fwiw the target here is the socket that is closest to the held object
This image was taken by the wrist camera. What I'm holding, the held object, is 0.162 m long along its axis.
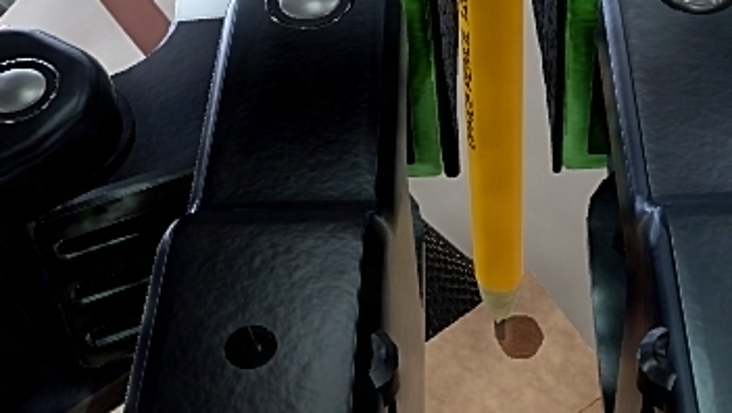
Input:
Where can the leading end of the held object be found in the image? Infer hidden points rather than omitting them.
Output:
(500, 338)

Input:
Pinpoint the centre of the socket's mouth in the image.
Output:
(520, 336)

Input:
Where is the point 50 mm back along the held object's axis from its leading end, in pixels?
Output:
(496, 197)

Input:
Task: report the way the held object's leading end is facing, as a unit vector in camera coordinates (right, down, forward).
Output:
[0.10, 0.54, 0.83]

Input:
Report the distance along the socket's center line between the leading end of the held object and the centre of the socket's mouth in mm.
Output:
Can't tell exactly when looking along the axis: about 0 to 12 mm. A look from the side would help.

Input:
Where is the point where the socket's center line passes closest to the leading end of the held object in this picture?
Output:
(519, 328)

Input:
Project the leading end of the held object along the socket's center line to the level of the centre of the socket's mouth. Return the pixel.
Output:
(501, 346)

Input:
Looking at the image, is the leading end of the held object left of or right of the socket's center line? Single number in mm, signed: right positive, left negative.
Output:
-3.4

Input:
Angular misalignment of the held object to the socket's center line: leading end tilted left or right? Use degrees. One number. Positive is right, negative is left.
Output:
-1

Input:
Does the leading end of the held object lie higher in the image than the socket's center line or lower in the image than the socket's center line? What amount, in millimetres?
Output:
lower, 1.6 mm

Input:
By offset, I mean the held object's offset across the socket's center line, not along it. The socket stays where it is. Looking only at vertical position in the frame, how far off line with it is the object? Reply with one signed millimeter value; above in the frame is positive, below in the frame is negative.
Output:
-1.6 mm

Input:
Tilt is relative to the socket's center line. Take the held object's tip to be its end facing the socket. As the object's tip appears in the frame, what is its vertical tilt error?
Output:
Tip tilted down

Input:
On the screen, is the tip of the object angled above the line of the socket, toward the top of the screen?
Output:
No
